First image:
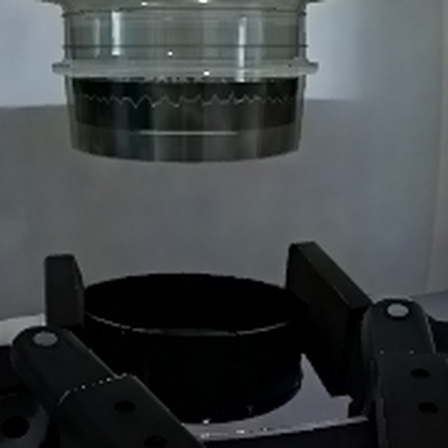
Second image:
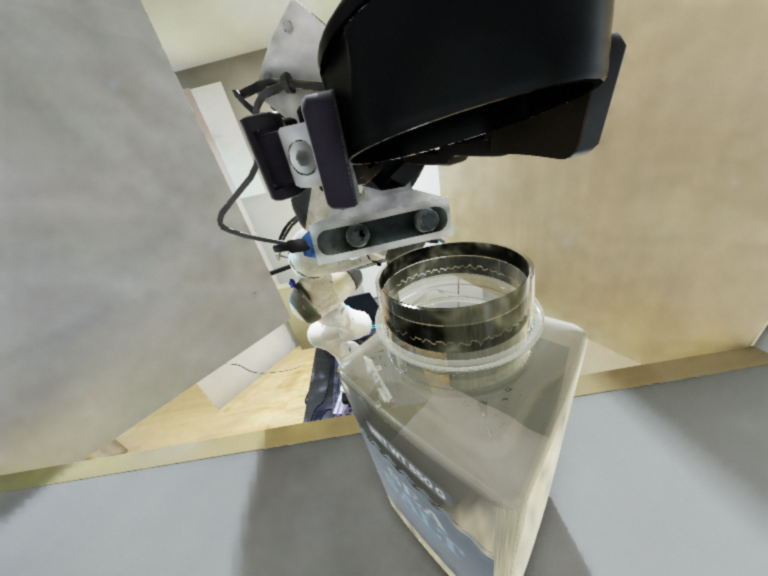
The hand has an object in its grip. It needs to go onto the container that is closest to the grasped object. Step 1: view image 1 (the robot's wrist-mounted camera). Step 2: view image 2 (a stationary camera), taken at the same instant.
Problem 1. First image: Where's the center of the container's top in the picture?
(185, 143)

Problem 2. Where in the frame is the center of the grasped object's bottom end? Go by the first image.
(190, 299)

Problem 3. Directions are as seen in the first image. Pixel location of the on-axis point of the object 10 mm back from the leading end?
(188, 340)

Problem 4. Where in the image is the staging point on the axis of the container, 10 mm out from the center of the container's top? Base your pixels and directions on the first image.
(184, 189)

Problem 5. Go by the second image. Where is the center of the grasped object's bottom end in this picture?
(453, 134)

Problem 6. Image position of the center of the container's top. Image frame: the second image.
(447, 267)

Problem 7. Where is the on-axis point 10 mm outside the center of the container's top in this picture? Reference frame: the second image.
(445, 238)

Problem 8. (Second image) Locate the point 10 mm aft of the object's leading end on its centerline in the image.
(448, 83)

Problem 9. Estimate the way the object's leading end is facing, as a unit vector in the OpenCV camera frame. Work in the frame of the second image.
[0.24, 0.89, 0.38]

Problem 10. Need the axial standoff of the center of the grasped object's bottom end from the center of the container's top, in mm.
37

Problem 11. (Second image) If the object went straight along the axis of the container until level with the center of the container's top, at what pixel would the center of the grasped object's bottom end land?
(461, 270)

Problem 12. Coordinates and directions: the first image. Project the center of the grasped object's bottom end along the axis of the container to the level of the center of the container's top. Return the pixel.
(194, 140)

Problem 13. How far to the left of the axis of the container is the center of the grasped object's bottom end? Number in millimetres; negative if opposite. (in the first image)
-2

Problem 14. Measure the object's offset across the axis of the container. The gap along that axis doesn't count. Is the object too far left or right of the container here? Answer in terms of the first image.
right

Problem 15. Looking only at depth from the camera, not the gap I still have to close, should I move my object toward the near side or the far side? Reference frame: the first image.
Toward the near side.

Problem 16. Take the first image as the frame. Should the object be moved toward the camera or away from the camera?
toward the camera

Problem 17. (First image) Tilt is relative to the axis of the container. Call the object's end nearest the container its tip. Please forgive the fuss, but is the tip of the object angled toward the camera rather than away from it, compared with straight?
No

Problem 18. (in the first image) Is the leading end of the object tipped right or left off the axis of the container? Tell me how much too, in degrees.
0°
